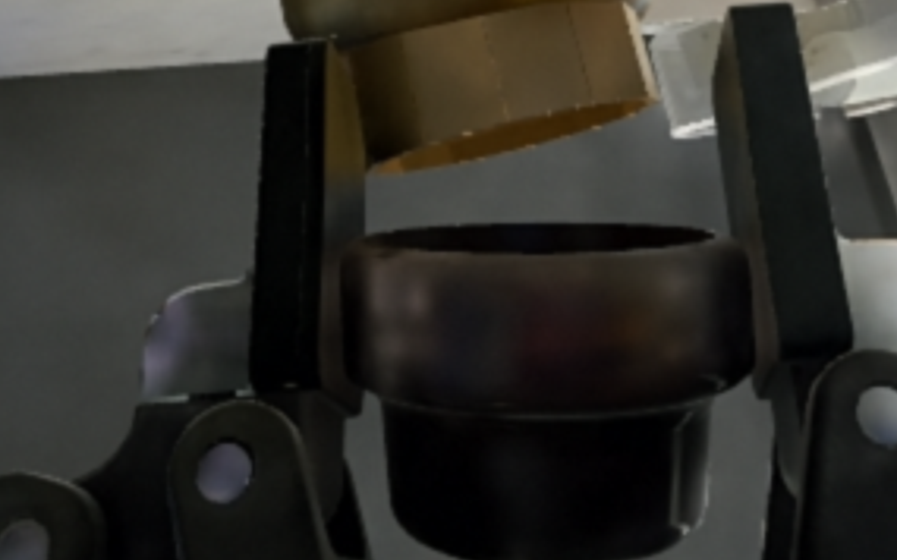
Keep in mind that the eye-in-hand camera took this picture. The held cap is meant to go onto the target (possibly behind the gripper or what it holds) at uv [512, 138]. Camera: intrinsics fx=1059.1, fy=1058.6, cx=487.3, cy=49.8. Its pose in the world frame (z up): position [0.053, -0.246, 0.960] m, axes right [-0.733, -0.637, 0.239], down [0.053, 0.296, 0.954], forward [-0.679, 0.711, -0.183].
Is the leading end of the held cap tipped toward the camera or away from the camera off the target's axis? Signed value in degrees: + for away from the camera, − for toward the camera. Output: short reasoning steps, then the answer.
If it were straight, the held cap would be seen about 90° from end-on
It's seen about 95° from end-on
Its tail end leans 95 - 90 = 5° away from the camera, so its leading end points toward the camera
Answer: -5

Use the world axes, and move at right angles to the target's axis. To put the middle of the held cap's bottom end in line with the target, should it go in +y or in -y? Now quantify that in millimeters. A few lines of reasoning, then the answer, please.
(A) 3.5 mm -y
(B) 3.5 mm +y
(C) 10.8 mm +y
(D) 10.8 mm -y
Move right ≈ -0.4 mm, along [-0.72, -0.69, 0.00]
Move away from the camera ≈ 14.6 mm, along [-0.69, 0.72, 0.00]
y: -0.4 × -0.69 + 14.6 × 0.72 = 10.8 mm
Answer: C

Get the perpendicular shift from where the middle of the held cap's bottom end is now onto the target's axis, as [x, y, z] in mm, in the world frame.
[-9.8, 10.8, 0.0]

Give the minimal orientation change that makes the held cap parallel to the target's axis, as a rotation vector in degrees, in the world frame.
[13, -6, 0]

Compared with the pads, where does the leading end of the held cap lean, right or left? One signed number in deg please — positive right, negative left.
+4

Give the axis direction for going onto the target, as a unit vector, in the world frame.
[0.00, 0.00, -1.00]

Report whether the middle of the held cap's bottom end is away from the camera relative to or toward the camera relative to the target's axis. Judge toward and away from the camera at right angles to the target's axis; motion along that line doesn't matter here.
Toward

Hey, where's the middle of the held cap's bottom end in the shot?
[540, 234]

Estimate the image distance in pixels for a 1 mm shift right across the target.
7.8

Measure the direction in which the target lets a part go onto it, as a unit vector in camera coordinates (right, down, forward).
[-0.24, -0.95, 0.18]

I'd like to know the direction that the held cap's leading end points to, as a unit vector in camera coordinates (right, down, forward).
[-0.01, -1.00, 0.08]

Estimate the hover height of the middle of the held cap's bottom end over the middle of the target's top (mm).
12.8 mm

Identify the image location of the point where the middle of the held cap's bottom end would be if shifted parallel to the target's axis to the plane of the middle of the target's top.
[513, 125]
